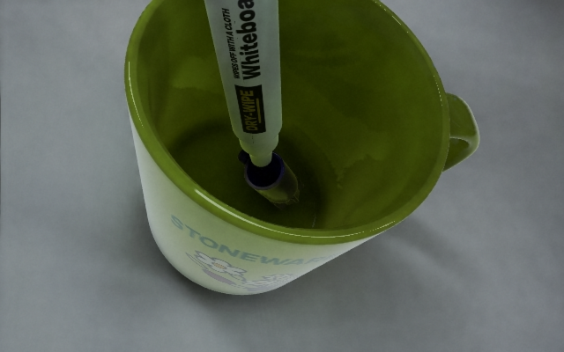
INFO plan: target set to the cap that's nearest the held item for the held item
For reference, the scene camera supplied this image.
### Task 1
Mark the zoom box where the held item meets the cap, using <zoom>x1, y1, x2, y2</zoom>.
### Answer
<zoom>210, 120, 310, 220</zoom>
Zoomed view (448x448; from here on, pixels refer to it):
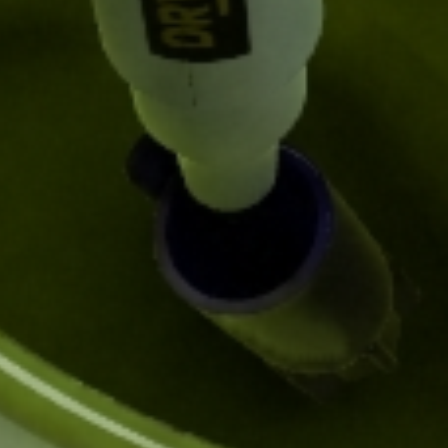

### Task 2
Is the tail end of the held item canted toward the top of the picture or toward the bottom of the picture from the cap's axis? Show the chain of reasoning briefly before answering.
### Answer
Leading end at (235, 215)
20 mm back along its center line: (219, 82)
If it were straight, that would be at (149, 131)
The difference has a component of 46.5 px toward the top of the picture
At about 13.15 px/mm, that's 46.5 / 13.15 = 3.5 mm
Its tail end leans asin(3.5 / 20) = 10° that way, so its leading end points toward the bottom of the picture
=> Up

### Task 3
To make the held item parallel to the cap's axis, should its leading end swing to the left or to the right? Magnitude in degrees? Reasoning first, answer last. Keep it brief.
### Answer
Leading end at (235, 215)
20 mm back along its center line: (219, 82)
If it were straight, that would be at (149, 131)
The difference has a component of 64.4 px to the right
At about 13.39 px/mm, that's 64.4 / 13.39 = 4.8 mm
Its tail end leans asin(4.8 / 20) = 14° that way, so its leading end points to the left
=> 14° right

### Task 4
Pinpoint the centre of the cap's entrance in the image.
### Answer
(240, 223)

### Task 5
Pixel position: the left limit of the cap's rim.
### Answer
(164, 229)

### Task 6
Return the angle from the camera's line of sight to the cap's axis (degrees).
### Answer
25

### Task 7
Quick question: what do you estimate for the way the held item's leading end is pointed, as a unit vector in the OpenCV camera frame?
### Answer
[0.02, 0.46, 0.89]

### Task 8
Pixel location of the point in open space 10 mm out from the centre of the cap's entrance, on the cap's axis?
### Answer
(201, 185)

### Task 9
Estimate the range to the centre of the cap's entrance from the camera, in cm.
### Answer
14.9 cm

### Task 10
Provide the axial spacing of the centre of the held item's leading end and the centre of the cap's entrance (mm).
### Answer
2.1

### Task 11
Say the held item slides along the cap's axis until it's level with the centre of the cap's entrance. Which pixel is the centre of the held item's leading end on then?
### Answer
(243, 223)
